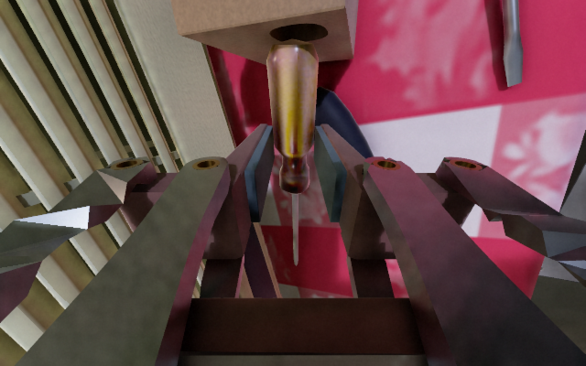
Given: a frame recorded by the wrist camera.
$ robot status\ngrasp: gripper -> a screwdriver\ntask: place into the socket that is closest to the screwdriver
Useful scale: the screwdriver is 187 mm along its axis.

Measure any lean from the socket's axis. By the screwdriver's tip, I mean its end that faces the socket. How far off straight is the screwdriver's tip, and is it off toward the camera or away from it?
13°, toward the camera

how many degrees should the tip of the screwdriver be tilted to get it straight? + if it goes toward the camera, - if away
-13°

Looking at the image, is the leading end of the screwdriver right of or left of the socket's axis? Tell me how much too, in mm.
left, 2.9 mm
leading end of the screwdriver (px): [292, 38]
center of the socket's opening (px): [299, 34]
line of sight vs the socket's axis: 76°
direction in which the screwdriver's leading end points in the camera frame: [-0.02, -0.79, -0.61]
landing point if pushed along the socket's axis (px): [292, 35]
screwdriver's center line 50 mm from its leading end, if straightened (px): [295, 151]
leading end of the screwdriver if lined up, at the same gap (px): [299, 37]
